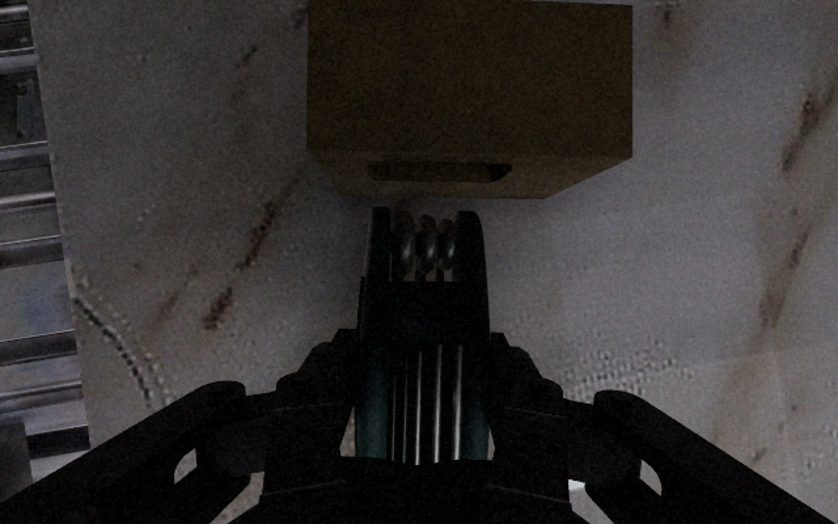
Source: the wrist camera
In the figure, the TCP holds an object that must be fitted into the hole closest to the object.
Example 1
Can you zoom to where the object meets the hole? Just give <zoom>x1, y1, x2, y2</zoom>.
<zoom>250, 124, 650, 524</zoom>
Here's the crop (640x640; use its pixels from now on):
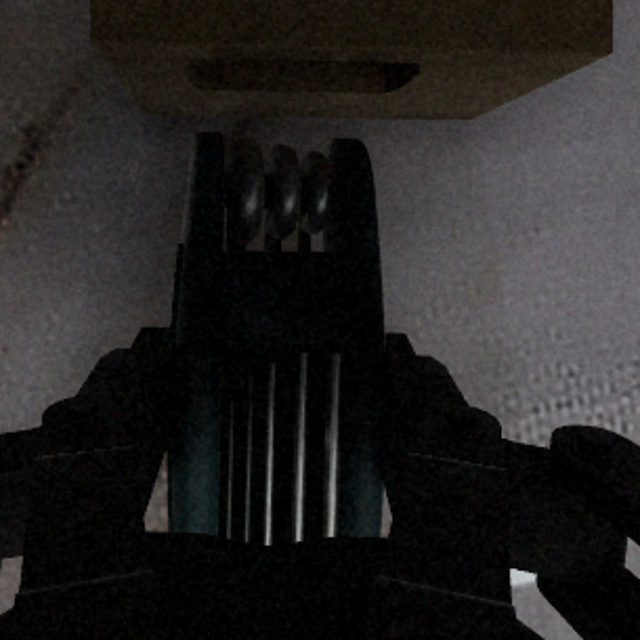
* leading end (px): (278, 136)
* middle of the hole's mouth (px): (300, 77)
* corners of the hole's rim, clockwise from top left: (183, 57), (431, 62), (394, 93), (191, 89)
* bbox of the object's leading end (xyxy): [191, 127, 368, 143]
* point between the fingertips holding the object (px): (272, 382)
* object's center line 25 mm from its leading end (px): (276, 258)
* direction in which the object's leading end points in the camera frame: [0.02, -1.00, 0.03]
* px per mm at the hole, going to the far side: 1.1
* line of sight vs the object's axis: 82°
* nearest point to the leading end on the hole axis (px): (300, 136)
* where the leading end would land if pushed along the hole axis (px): (279, 77)
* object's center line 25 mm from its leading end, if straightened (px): (277, 258)
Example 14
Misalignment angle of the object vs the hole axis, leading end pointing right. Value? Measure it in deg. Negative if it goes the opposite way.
1
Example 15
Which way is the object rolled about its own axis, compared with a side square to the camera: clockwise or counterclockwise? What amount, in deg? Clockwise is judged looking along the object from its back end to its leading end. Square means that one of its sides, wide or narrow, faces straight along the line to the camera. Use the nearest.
clockwise, 12°
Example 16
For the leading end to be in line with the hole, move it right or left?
right
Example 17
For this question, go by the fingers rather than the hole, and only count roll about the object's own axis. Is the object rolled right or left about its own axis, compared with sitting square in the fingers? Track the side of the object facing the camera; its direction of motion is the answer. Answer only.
right
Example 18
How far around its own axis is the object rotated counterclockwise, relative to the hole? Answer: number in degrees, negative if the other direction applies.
-8
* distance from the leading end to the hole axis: 4.4 mm
